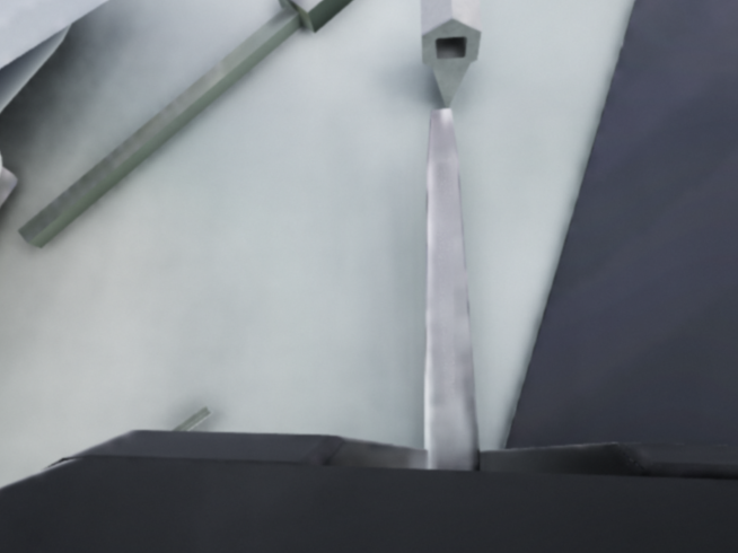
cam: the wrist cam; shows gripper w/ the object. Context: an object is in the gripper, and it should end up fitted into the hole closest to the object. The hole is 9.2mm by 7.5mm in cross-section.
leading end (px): (441, 114)
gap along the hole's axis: 23 mm
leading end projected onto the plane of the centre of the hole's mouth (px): (438, 49)

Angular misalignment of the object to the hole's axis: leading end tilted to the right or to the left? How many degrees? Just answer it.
0°

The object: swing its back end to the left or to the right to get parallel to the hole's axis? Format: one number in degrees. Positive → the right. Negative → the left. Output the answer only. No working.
0

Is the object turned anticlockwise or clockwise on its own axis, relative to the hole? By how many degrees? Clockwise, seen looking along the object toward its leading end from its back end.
anticlockwise, 4°

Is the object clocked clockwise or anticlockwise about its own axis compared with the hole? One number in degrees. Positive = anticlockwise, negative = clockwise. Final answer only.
4
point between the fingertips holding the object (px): (453, 479)

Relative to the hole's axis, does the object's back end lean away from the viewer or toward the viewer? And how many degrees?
away, 3°

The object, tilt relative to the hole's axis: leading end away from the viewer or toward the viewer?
toward
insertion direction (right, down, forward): [-0.01, -0.97, 0.25]
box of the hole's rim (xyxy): [435, 36, 467, 59]
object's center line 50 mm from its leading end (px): (446, 285)

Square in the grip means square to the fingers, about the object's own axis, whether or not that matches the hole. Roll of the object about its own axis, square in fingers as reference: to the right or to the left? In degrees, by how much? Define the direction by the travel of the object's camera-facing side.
left, 2°
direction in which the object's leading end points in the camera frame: [-0.01, -0.98, 0.21]
